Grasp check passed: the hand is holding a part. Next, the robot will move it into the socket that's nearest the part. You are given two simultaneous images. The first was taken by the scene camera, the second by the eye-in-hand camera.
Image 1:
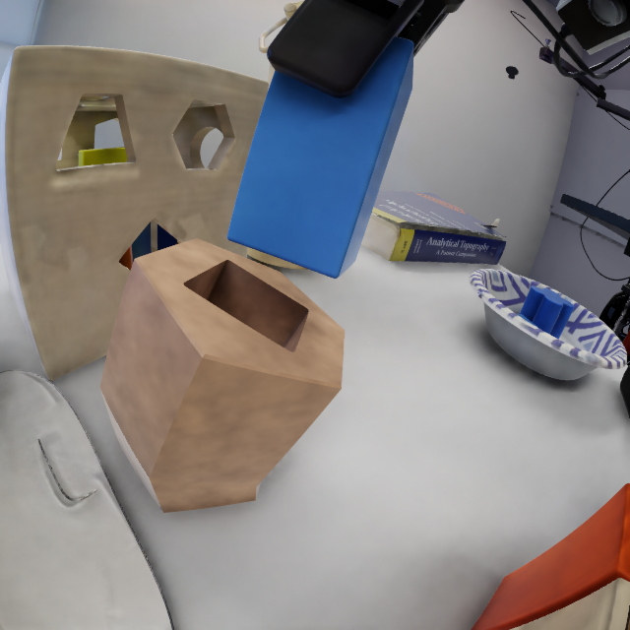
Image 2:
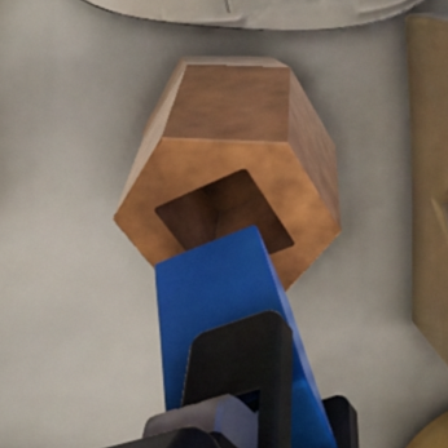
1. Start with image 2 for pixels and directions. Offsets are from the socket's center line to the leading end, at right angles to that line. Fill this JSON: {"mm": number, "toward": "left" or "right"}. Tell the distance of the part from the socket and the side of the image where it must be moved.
{"mm": 2, "toward": "left"}
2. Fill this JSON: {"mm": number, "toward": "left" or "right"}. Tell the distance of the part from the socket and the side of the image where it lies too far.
{"mm": 2, "toward": "right"}
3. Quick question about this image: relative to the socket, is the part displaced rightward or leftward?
It's displaced rightward.
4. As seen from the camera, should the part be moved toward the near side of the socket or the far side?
near
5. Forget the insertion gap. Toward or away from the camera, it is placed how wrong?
Too far away from the camera
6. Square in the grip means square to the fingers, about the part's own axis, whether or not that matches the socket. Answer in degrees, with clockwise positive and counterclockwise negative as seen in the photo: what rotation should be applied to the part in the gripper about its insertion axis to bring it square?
-10°
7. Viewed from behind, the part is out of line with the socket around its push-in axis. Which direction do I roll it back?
Counterclockwise
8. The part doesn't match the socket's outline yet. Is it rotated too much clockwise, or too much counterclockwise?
It's rotated too much clockwise.
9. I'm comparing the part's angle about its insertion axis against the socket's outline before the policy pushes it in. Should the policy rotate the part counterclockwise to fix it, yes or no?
Yes.
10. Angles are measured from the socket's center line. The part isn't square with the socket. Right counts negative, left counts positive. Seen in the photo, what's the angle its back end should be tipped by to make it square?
11°
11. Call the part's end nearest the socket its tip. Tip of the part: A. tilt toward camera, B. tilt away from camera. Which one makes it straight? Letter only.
A
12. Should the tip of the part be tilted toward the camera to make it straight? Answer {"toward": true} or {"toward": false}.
{"toward": true}
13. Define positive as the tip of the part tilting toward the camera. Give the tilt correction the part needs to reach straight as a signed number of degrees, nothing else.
9
